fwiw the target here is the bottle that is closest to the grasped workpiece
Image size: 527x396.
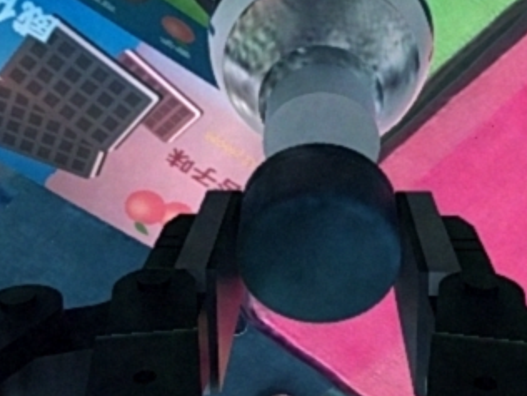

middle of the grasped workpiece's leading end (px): (318, 208)
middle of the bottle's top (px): (321, 144)
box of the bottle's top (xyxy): [263, 92, 380, 194]
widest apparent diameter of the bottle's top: 117 px
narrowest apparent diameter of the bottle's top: 101 px
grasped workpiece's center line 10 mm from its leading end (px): (318, 238)
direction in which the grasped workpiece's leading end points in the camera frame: [0.05, -0.44, 0.90]
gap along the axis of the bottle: 22.4 mm
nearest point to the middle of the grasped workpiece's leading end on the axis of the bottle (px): (321, 201)
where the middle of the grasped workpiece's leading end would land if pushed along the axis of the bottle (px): (318, 151)
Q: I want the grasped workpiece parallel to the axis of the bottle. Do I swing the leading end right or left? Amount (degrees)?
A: 1 degree left
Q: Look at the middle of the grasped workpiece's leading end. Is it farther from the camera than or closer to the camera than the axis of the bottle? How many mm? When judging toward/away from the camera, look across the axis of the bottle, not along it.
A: 1.6 mm farther
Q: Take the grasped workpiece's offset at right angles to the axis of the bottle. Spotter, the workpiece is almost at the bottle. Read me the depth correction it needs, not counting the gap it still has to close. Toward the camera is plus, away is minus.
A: +1.6 mm
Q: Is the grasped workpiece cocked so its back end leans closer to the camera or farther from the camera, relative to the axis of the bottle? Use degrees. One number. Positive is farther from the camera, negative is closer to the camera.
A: 0
